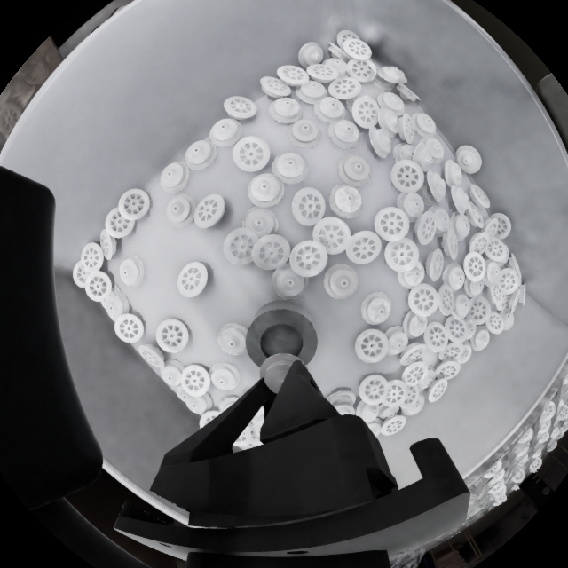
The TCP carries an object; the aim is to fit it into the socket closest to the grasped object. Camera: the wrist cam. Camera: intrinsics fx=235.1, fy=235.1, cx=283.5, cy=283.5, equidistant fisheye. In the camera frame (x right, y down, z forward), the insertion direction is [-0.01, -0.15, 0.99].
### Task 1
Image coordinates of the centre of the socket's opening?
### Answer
[281, 344]
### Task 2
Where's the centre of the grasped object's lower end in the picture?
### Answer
[283, 373]
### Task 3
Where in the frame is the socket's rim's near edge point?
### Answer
[281, 323]
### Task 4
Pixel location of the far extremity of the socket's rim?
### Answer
[281, 362]
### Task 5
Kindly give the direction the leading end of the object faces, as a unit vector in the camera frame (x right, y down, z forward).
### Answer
[0.04, -0.19, 0.98]
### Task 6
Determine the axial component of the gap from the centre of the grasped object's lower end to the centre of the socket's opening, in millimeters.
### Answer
30 mm
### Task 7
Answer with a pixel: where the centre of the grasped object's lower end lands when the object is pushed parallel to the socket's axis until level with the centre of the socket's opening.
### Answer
[283, 352]
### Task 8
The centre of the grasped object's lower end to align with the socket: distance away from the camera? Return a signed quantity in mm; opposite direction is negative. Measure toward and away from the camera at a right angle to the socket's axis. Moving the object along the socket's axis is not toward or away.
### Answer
-6
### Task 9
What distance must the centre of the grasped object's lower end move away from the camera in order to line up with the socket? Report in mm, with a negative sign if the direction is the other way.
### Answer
-6
